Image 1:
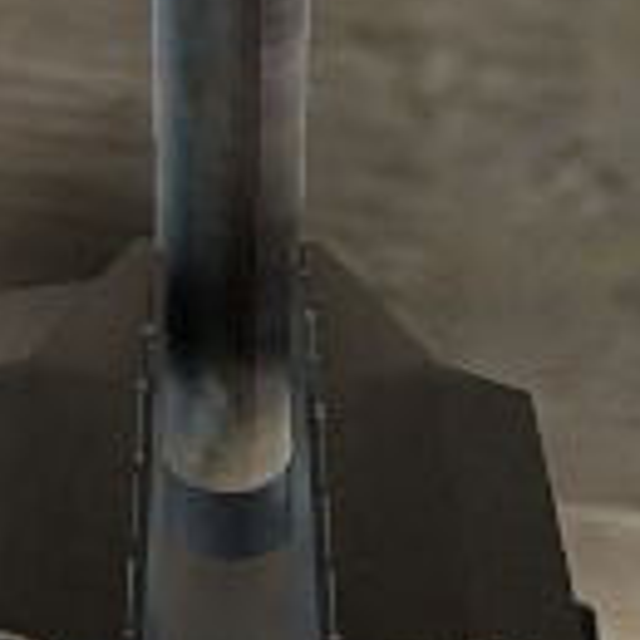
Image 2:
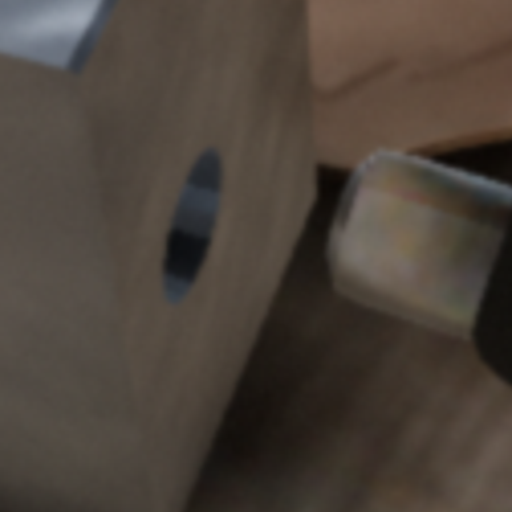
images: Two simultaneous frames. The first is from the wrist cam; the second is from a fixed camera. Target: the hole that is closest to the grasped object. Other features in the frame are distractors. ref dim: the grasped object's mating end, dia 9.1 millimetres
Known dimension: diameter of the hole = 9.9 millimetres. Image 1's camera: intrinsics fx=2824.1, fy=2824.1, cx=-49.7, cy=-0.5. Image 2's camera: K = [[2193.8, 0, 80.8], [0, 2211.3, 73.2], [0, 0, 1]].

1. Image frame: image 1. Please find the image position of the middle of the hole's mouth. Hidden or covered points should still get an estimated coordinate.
(232, 504)
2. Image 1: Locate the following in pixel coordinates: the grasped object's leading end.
(226, 456)
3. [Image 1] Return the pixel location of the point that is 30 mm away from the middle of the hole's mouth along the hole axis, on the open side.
(237, 198)
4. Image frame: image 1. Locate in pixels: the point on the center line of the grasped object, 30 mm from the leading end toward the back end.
(231, 103)
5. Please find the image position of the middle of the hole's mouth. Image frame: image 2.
(193, 226)
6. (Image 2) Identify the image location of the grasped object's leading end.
(342, 214)
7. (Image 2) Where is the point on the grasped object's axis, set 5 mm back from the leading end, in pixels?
(423, 241)
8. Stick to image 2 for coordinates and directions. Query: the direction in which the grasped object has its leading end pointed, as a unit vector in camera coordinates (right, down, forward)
[-0.91, -0.29, 0.28]
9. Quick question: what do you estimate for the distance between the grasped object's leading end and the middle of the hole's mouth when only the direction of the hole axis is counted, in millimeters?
9.3 mm
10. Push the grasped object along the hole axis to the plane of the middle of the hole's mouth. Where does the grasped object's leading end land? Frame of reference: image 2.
(196, 176)
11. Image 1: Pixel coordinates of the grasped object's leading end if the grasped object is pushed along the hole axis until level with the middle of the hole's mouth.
(225, 545)
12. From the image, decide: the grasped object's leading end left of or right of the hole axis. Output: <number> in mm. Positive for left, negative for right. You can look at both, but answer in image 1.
0.5
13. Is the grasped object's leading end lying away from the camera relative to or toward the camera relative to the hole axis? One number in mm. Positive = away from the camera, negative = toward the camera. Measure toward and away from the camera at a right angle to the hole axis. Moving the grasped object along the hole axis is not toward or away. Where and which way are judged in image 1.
-3.6
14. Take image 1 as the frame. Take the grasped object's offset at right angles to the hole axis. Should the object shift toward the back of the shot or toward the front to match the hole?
Toward the back
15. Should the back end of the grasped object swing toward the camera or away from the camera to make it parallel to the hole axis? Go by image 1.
toward
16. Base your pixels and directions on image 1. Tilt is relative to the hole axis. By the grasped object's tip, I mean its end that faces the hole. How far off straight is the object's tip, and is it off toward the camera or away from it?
5°, toward the camera
